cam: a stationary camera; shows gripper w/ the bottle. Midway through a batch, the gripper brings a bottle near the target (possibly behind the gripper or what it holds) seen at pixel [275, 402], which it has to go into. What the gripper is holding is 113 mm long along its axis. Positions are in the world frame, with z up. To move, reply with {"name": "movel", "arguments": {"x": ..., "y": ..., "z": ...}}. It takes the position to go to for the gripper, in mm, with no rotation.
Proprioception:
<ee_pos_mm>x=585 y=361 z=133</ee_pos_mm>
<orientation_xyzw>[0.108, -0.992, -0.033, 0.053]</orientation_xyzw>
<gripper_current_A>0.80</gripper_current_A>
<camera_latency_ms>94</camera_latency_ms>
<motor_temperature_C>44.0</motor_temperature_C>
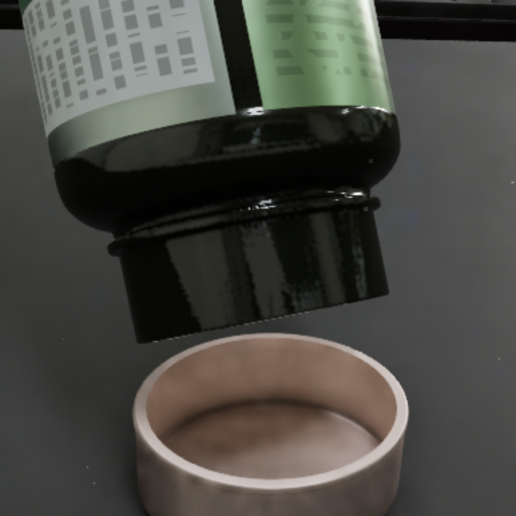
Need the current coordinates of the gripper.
x=585 y=361 z=133

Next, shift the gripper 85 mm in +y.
{"name": "movel", "arguments": {"x": 585, "y": 446, "z": 133}}

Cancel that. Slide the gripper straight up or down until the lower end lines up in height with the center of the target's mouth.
{"name": "movel", "arguments": {"x": 585, "y": 361, "z": 114}}
